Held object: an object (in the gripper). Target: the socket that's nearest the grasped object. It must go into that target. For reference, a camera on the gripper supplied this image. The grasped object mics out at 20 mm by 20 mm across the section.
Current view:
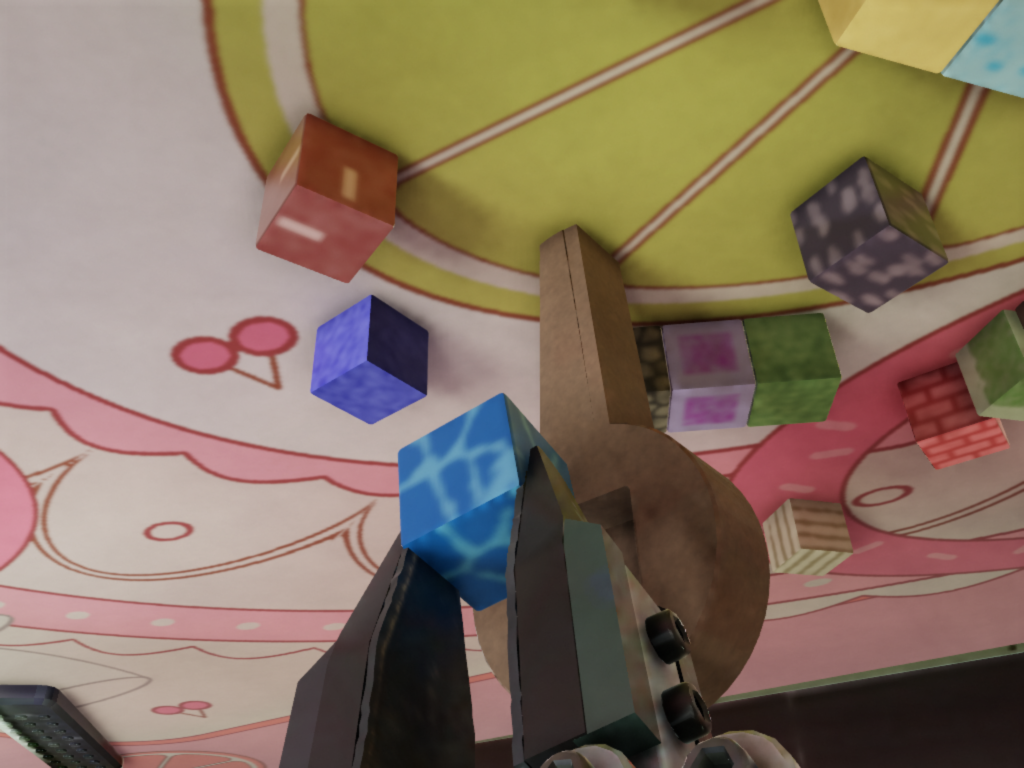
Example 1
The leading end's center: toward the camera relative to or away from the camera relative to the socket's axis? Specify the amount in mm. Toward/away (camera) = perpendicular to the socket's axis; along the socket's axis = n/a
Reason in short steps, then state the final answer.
Leading end at x=524, y=536, socket at x=583, y=560
Gap along the axis ≈ 18.6 mm
Pushed straight in, it lands at x=593, y=570
Its miss has a component of 13.3 px toward the camera
Scale that way ≈ 4.53 px/mm
Offset = 13.3 / 4.53 = 2.9 mm
Answer: 2.9 mm toward

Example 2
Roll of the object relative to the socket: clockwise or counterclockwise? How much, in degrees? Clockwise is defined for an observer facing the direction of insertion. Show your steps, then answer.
Across its leading end, its midline runs from x=471, y=563 to x=579, y=508
Matched to the socket, that would run from x=471, y=551 to x=580, y=520
So it's rolled about 13° counterclockwise
Answer: 13 degrees counterclockwise

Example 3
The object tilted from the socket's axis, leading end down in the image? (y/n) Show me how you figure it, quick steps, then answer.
Leading end at x=524, y=536
20 mm back along its center line: x=453, y=465
If it were straight, that would be at x=437, y=493
The difference has a component of 31.8 px up in the image
At about 7.02 px/mm, that's 31.8 / 7.02 = 4.5 mm
Its back end leans asin(4.5 / 20) = 13° that way, so its leading end points down in the image
Answer: yes

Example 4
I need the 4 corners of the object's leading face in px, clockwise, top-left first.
x=466, y=517, x=568, y=463, x=591, y=559, x=477, y=615

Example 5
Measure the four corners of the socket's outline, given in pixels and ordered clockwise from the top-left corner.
x=531, y=522, x=629, y=484, x=643, y=603, x=537, y=636

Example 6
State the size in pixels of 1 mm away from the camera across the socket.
4.5

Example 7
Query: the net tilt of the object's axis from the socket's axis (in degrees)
13
